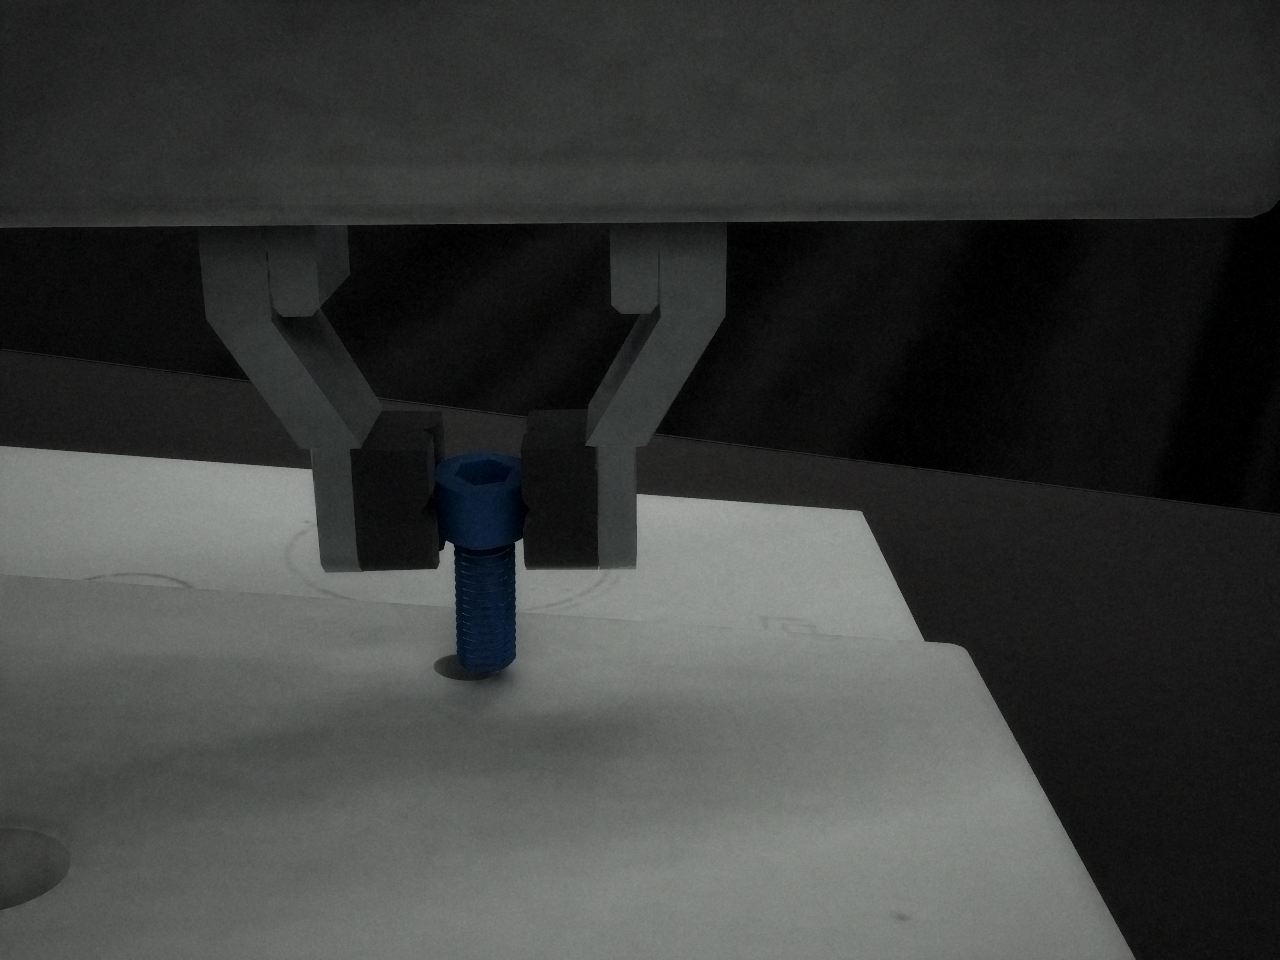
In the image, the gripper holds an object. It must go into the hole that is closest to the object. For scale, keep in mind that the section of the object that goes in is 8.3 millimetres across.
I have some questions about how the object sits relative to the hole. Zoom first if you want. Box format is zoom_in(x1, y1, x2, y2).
zoom_in(330, 460, 680, 810)
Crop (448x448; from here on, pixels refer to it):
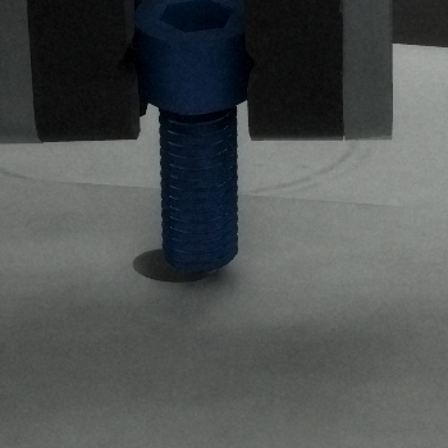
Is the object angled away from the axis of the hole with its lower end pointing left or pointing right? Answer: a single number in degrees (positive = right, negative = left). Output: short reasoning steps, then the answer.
Lower end at (200, 251)
20 mm back along its center line: (196, 87)
If it were straight, that would be at (210, 76)
The difference has a component of 13.5 px left
At about 9.6 px/mm, that's 13.5 / 9.6 = 1.4 mm
Its back end leans asin(1.4 / 20) = 4° that way, so its lower end points right
Answer: +4
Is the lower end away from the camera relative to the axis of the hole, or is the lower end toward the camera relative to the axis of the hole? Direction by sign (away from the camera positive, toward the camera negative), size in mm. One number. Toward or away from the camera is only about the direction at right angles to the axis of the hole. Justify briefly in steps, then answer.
Lower end at (200, 251), hole at (174, 264)
Gap along the axis ≈ 2.4 mm
Pushed straight in, it lands at (199, 271)
Its miss has a component of 6.3 px toward the camera
Scale that way ≈ 3.72 px/mm
Offset = 6.3 / 3.72 = 1.7 mm
Answer: -1.7
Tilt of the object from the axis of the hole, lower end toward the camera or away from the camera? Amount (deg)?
9 degrees away
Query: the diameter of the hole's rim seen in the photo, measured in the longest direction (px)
83
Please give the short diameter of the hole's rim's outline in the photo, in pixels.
33
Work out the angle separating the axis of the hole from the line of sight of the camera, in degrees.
66
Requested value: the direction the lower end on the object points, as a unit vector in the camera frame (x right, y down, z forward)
[-0.02, 0.90, 0.44]
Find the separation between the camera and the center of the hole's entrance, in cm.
21.7 cm
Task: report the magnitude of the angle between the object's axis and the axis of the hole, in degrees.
10
